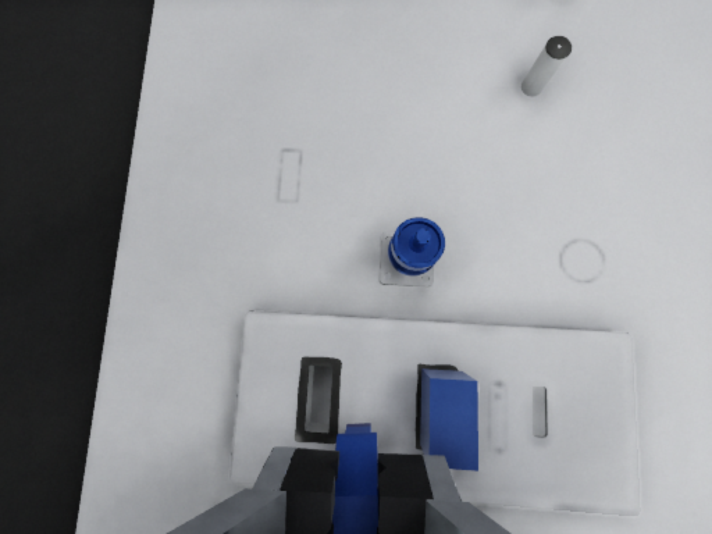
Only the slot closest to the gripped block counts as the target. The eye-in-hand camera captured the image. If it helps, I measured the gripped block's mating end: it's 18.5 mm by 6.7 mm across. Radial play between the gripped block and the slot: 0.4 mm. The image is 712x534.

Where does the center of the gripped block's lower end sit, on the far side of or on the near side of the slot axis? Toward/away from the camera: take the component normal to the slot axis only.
far side

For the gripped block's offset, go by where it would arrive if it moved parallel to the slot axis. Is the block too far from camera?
Yes

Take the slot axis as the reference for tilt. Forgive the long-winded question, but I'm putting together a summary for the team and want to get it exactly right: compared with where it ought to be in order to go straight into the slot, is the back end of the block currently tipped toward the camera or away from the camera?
Away

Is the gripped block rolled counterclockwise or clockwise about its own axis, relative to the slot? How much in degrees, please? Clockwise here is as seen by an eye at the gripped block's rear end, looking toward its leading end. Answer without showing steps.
counterclockwise, 6°

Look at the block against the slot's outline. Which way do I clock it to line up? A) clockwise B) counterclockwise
A
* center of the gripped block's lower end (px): (360, 458)
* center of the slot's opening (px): (318, 399)
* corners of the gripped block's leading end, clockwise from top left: (346, 423), (371, 422), (374, 493), (350, 493)
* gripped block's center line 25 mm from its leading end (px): (356, 517)
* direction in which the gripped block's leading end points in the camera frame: [0.05, 0.05, 1.00]
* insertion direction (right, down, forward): [0.05, 0.14, 0.99]
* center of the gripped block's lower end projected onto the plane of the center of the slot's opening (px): (361, 447)
